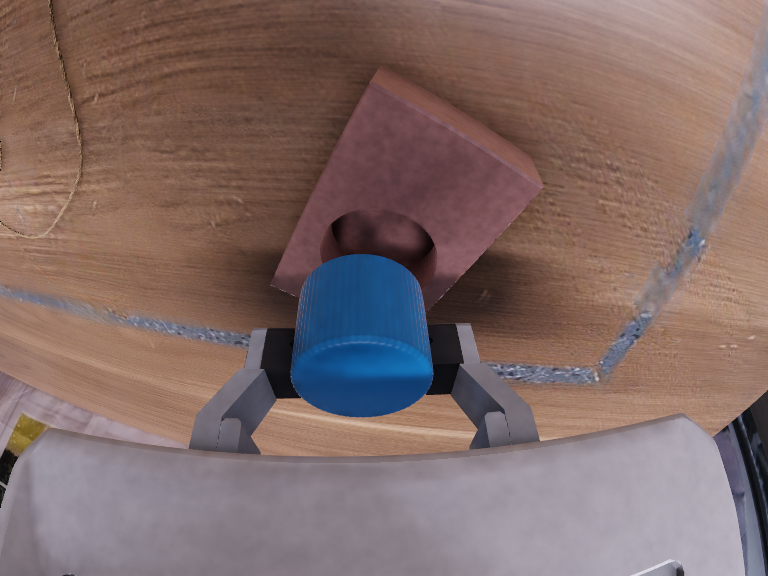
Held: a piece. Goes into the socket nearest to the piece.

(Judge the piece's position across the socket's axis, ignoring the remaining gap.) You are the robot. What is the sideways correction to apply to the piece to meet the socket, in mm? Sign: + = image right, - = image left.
+3 mm
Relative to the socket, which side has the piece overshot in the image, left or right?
Left
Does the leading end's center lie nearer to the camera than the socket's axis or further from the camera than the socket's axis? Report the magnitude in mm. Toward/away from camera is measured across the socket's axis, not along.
Nearer, 2 mm
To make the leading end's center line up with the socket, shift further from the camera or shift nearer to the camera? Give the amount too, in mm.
Further, 2 mm
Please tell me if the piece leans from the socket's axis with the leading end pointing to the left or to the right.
Left
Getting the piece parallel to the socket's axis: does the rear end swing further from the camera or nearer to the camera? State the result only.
Further
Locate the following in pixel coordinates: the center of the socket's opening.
[377, 258]
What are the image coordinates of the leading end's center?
[361, 302]
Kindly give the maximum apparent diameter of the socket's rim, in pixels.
118 px
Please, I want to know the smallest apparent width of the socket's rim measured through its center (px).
90 px
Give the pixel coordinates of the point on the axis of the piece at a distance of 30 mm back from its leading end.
[361, 375]
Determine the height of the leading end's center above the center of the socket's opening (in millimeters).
26 mm
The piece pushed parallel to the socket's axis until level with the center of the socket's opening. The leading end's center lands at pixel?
[371, 253]
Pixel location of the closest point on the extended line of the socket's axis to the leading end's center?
[368, 307]
